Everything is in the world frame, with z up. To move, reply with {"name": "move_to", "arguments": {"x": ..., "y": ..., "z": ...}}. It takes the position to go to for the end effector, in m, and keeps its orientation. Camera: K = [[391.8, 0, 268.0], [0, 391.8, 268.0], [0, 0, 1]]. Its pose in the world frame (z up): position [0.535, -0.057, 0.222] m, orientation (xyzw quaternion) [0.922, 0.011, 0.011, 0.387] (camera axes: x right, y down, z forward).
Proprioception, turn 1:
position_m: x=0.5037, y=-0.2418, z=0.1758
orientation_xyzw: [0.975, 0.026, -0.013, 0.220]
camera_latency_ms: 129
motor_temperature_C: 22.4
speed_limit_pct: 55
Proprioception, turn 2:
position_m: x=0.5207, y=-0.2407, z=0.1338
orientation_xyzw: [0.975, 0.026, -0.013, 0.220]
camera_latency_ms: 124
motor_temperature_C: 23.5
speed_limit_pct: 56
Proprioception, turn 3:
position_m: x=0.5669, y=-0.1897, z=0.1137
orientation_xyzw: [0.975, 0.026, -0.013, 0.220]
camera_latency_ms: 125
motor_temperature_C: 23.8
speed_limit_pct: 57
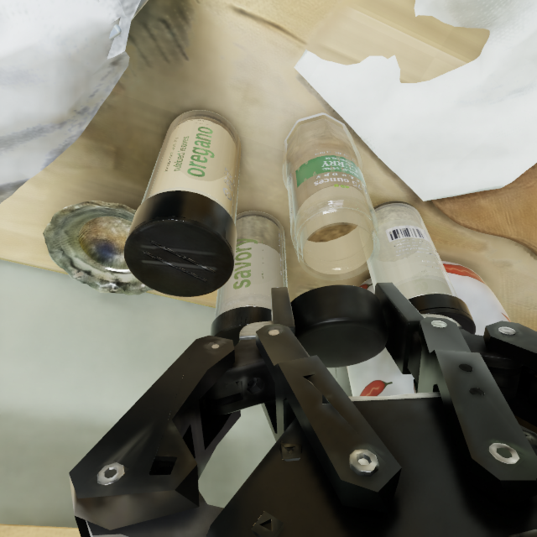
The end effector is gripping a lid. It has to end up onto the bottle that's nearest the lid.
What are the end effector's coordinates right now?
x=0.5669, y=-0.1897, z=0.1137

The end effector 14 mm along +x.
{"name": "move_to", "arguments": {"x": 0.5809, "y": -0.1897, "z": 0.1137}}
